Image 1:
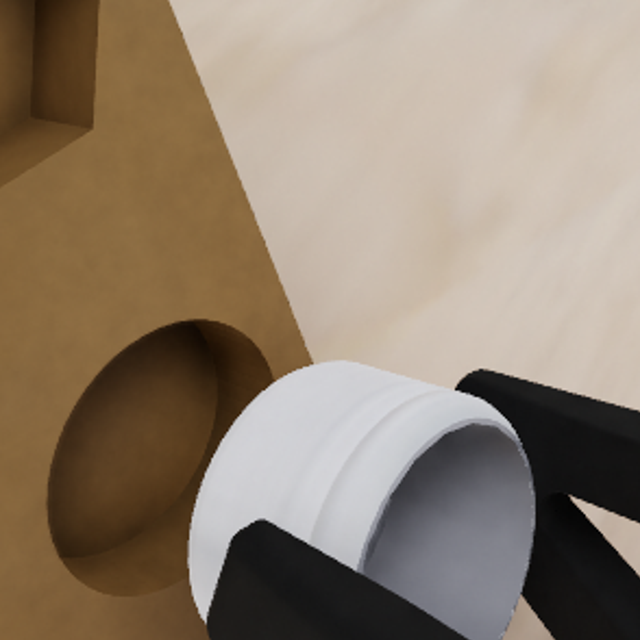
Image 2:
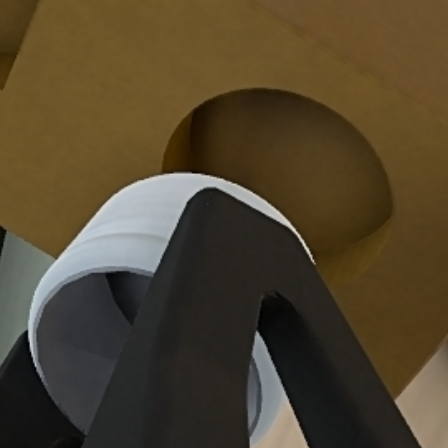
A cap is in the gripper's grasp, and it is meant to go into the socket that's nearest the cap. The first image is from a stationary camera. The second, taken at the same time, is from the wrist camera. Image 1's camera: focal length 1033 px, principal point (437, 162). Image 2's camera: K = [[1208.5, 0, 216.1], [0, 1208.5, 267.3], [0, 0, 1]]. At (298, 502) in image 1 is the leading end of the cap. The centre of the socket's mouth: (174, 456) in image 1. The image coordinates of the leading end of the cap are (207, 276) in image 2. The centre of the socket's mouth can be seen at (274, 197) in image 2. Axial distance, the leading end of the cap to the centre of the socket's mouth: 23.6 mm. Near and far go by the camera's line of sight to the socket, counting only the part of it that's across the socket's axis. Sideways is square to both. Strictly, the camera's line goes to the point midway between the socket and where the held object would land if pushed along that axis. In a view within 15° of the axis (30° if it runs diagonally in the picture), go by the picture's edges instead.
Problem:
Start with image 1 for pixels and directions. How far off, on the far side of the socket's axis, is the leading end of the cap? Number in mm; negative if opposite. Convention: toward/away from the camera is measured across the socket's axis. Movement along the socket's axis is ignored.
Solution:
-2

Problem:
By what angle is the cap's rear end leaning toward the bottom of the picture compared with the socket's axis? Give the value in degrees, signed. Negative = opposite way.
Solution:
-2.1

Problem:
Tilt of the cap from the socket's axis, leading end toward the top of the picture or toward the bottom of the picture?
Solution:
down

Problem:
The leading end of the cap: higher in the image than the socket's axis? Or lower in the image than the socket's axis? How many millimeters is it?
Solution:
higher, 1 mm

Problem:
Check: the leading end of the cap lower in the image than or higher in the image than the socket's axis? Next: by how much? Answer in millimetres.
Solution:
higher, 1 mm

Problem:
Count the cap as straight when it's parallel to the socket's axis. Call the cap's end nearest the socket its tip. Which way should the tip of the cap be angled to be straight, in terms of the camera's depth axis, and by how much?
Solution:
Toward the camera, 1.9°

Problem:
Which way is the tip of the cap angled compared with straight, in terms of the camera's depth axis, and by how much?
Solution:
Away from the camera, 1.9°
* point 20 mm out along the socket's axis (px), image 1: (283, 509)
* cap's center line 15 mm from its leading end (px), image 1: (401, 545)
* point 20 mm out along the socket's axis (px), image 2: (233, 272)
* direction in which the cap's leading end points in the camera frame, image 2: [0.34, -0.51, 0.79]
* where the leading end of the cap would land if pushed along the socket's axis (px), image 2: (257, 187)
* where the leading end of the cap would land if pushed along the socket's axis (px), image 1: (166, 440)
